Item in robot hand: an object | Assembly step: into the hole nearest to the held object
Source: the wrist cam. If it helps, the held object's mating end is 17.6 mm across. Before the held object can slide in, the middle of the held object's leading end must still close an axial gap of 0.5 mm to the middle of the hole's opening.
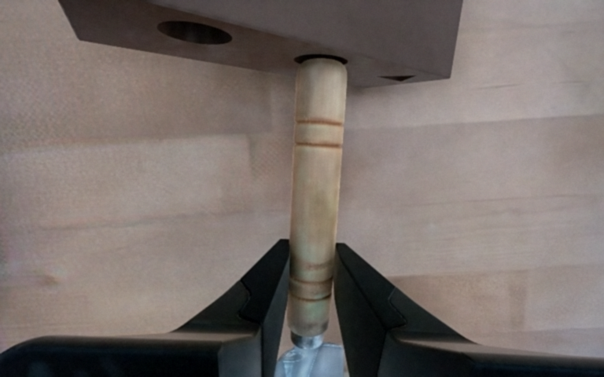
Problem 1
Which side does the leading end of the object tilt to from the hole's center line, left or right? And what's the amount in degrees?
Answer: 1° left

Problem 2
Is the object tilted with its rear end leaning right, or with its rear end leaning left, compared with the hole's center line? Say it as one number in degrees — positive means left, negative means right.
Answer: -1

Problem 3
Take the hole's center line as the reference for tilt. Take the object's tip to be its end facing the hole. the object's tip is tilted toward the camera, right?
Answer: no

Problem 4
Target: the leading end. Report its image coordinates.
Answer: (322, 62)

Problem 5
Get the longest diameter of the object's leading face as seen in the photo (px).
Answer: 45

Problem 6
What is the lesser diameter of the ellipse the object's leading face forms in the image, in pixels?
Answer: 14

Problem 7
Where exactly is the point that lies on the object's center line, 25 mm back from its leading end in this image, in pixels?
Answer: (318, 137)

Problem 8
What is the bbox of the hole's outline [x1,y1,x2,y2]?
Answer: [293, 54, 347, 67]

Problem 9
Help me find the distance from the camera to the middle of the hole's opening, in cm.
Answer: 10.3 cm

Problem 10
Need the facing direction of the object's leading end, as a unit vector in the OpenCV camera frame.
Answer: [0.04, -0.99, -0.14]

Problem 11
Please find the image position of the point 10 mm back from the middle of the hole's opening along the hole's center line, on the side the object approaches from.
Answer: (318, 92)

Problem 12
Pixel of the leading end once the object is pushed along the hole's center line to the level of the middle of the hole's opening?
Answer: (322, 61)

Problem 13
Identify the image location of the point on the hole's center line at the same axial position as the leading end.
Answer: (320, 62)
